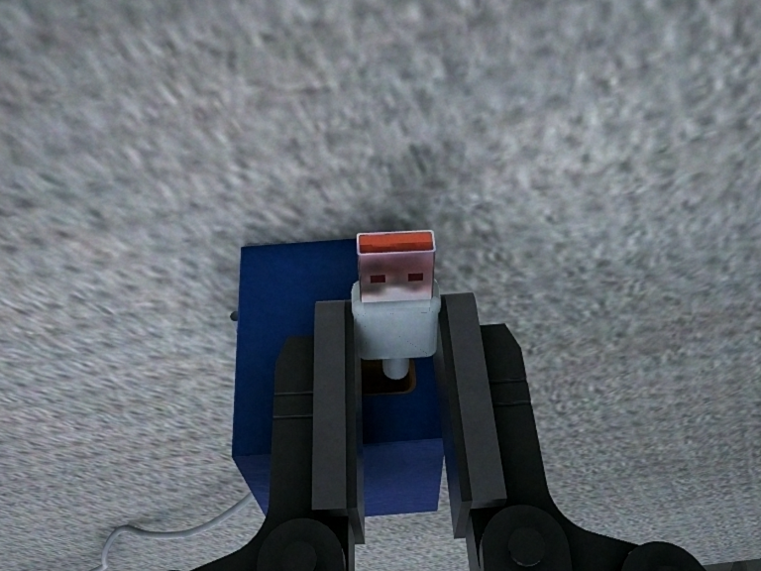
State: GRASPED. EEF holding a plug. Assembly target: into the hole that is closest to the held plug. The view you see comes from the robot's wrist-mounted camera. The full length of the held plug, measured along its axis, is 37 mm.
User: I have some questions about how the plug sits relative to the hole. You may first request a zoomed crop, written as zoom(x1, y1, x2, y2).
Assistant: zoom(250, 220, 510, 480)
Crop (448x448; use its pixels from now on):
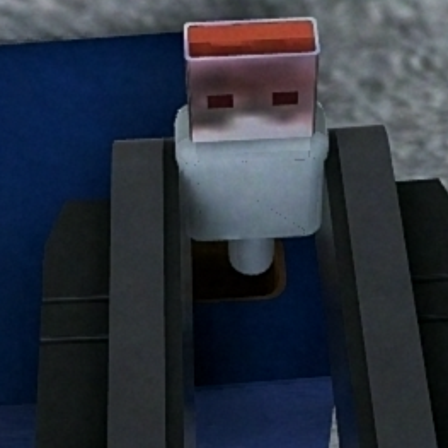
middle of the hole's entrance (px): [209, 268]
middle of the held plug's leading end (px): [251, 257]
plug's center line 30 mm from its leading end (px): [251, 87]
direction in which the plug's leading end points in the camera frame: [0.02, 0.62, 0.78]
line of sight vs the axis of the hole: 26°
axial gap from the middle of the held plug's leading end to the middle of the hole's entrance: 3 mm
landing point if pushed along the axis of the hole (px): [251, 267]
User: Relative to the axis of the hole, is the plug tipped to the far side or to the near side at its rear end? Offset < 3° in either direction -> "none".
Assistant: far side
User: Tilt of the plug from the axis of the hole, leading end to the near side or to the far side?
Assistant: near side
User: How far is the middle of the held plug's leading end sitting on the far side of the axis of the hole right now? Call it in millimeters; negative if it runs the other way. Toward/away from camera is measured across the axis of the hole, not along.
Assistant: 0
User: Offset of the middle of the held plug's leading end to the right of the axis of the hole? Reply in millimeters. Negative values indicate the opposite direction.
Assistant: 5
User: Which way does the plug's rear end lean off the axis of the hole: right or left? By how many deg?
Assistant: right, 1°
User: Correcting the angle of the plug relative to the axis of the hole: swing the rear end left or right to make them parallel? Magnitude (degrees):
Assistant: left, 1°
